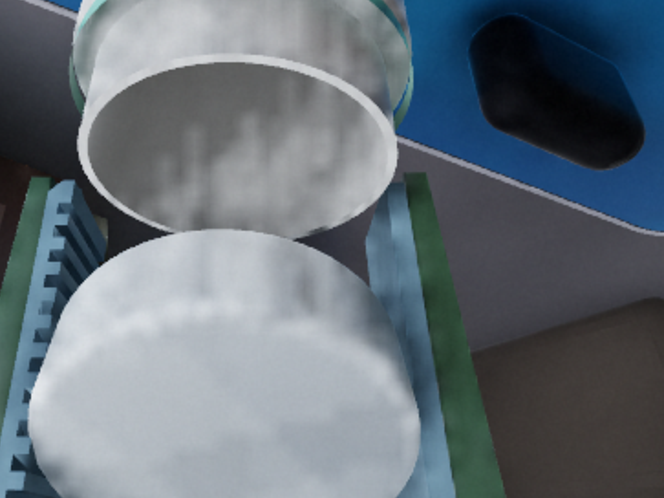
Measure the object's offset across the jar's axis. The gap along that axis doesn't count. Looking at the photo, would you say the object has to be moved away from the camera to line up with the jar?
No
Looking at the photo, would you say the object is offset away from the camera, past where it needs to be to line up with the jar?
Yes
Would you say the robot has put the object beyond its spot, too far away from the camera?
Yes
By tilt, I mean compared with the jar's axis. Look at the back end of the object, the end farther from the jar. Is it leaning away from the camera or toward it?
Toward it
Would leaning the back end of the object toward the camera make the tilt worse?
Yes
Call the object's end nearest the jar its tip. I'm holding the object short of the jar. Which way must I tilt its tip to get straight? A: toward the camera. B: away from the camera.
A
